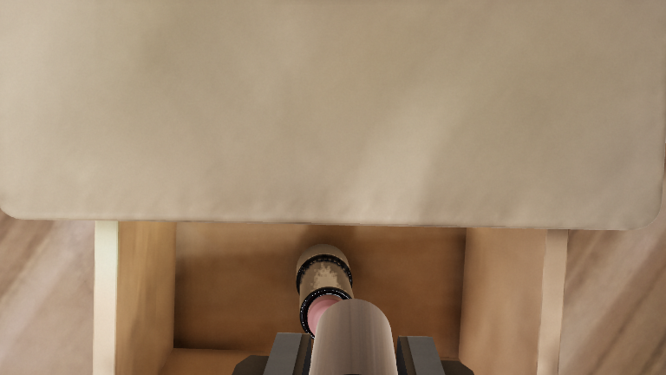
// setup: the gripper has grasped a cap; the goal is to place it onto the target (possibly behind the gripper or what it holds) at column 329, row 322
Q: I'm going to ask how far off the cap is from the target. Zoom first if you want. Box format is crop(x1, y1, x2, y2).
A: crop(280, 245, 410, 375)
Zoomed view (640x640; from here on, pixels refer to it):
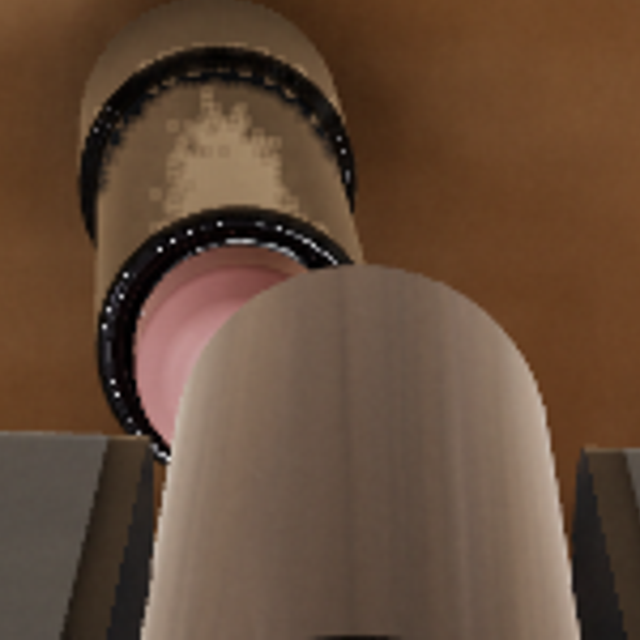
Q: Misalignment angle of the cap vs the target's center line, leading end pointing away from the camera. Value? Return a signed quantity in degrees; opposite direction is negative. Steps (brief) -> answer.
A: If it were straight, the cap would be seen about 16° from end-on
It's seen about 16° from end-on
Its back end leans 16 - 16 = 0°
=> 0
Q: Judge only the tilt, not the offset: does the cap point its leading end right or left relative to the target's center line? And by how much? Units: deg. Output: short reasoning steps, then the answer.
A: Leading end at (360, 448)
20 mm back along its center line: (360, 573)
If it were straight, that would be at (388, 575)
The difference has a component of 26.5 px left
At about 22.51 px/mm, that's 26.5 / 22.51 = 1.2 mm
Its back end leans asin(1.2 / 20) = 3° that way, so its leading end points right
=> Right, 3°
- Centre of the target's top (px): (243, 382)
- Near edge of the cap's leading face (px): (331, 266)
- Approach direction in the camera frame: [-0.03, -0.09, 1.00]
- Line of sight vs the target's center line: 15°
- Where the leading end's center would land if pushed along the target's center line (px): (343, 369)
